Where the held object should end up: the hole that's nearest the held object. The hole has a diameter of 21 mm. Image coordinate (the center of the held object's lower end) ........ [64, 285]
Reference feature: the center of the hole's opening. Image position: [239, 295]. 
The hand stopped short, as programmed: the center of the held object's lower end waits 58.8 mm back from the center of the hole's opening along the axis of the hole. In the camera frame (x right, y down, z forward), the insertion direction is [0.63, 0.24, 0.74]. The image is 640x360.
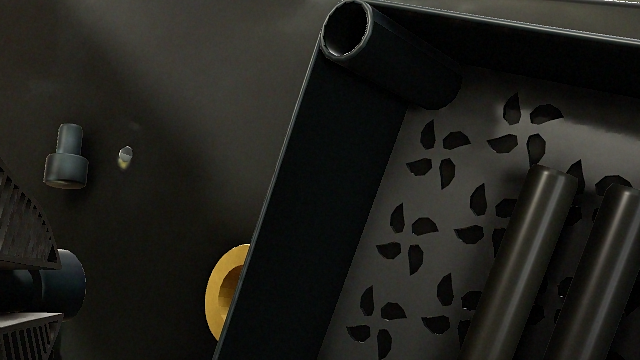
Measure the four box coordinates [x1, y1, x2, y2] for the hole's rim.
[218, 264, 262, 327]
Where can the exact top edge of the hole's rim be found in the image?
[244, 264]
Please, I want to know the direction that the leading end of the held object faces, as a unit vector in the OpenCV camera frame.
[0.54, 0.06, 0.84]
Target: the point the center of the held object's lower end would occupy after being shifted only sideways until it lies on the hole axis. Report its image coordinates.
[86, 271]
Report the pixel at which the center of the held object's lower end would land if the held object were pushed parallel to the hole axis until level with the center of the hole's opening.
[218, 306]
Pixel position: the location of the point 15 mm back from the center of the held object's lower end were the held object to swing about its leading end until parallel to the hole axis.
[14, 278]
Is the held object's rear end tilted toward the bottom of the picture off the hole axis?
Yes
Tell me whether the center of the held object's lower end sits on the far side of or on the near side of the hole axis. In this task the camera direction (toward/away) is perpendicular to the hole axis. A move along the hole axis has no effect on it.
Far side
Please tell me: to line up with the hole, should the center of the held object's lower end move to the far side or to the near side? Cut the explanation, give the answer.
Near side
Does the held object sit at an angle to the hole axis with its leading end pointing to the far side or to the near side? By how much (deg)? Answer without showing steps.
Far side, 8 degrees
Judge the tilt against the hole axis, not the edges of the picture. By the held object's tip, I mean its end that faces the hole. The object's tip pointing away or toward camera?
away
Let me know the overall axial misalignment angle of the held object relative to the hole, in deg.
13 degrees
